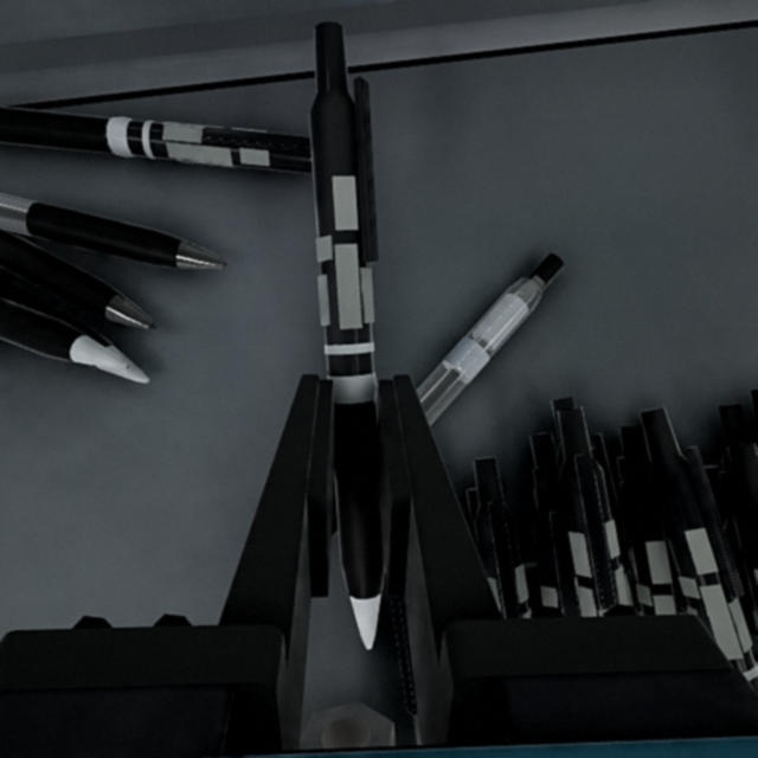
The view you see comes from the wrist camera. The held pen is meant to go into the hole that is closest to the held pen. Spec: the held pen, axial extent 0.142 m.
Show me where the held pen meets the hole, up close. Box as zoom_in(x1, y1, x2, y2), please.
zoom_in(140, 378, 520, 758)
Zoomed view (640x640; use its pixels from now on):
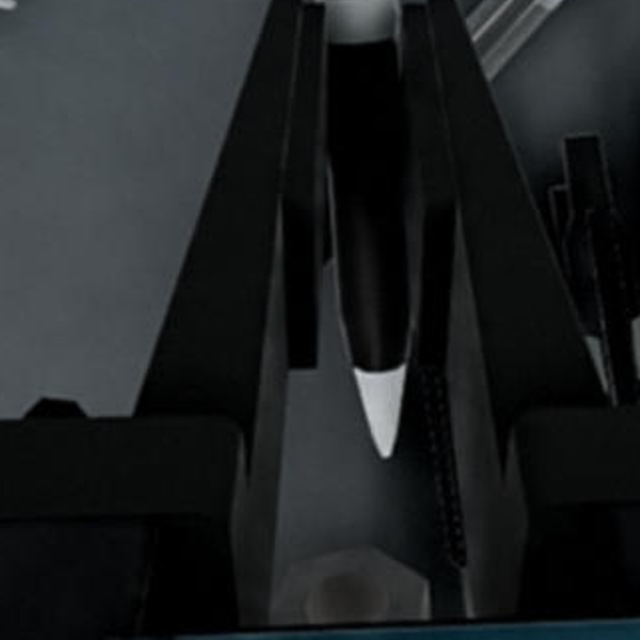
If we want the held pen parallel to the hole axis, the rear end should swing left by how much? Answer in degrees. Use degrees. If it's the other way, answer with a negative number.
-0.5
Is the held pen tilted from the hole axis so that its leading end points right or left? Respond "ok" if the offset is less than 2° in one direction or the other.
ok
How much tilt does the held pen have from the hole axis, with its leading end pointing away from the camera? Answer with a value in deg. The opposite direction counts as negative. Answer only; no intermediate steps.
0.4
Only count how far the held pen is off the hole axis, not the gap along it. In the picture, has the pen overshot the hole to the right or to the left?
It has overshot to the right.
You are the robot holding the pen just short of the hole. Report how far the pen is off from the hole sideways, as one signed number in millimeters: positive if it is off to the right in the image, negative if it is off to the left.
+6.7 mm
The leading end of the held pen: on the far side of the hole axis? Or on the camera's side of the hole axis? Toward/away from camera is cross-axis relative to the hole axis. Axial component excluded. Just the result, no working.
Far side
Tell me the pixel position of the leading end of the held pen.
(385, 454)
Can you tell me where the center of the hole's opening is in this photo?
(347, 603)
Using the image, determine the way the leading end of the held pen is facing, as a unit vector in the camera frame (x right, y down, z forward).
[0.06, 0.99, 0.12]
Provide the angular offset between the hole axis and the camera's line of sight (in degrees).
49.7
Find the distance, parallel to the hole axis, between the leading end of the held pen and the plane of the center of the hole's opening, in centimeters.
1.72 cm
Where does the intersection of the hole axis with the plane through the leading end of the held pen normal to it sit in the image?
(340, 489)
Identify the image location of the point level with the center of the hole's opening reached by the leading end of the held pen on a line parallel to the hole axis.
(391, 562)
